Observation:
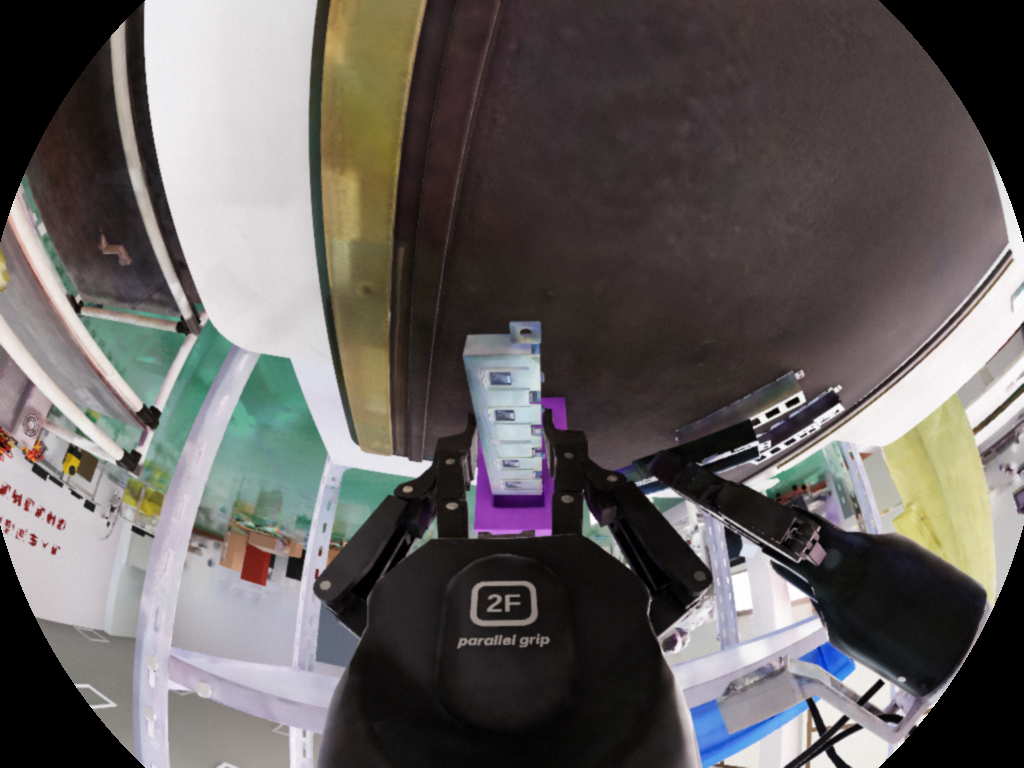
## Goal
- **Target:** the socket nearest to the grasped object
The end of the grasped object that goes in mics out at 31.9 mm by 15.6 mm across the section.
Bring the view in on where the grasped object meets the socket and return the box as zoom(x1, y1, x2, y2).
zoom(380, 340, 610, 570)
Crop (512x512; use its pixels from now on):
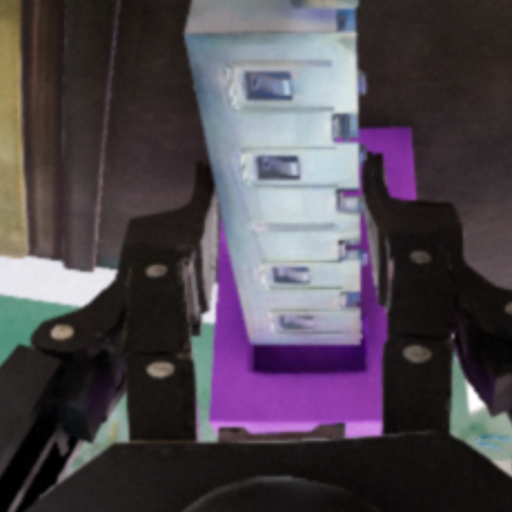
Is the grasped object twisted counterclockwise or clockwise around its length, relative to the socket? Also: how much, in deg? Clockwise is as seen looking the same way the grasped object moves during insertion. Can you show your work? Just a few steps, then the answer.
Across its leading end, its midline runs from [251, 324] to [361, 325]
Matched to the socket, that would run from [251, 325] to [361, 324]
So it's rolled about 1° clockwise
Answer: clockwise, 1°
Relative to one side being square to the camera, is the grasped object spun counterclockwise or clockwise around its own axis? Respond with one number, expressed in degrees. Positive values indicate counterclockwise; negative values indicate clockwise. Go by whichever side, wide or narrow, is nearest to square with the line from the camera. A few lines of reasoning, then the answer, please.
Across its leading end, its midline runs from [251, 324] to [361, 325]
Square to the camera, that would run from [251, 329] to [361, 321]
So it's rolled about 5° clockwise
Answer: -5
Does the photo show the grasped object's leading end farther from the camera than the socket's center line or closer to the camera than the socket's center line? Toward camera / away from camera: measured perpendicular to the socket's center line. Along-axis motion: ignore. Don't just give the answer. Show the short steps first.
Leading end at [306, 325], socket at [307, 343]
Gap along the axis ≈ 6.0 mm
Pushed straight in, it lands at [307, 332]
Its miss has a component of 11.2 px farther from the camera
Scale that way ≈ 3.16 px/mm
Offset = 11.2 / 3.16 = 3.5 mm
Answer: farther
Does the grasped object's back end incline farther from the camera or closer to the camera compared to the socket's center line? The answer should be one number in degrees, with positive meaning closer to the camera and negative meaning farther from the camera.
-11
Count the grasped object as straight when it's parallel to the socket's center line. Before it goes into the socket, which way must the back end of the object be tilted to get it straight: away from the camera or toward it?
The back end must be tilted 11° toward the camera.
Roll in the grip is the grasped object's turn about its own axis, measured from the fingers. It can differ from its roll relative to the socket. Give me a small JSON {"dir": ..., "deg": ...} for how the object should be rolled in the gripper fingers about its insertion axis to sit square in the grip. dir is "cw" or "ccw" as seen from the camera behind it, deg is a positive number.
{"dir": "ccw", "deg": 3}
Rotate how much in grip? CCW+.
+3°
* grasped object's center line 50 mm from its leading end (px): [298, 217]
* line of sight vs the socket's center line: 20°
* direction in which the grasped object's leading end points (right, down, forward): [0.05, 0.74, 0.68]
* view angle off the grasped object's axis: 32°
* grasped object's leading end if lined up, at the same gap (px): [307, 336]
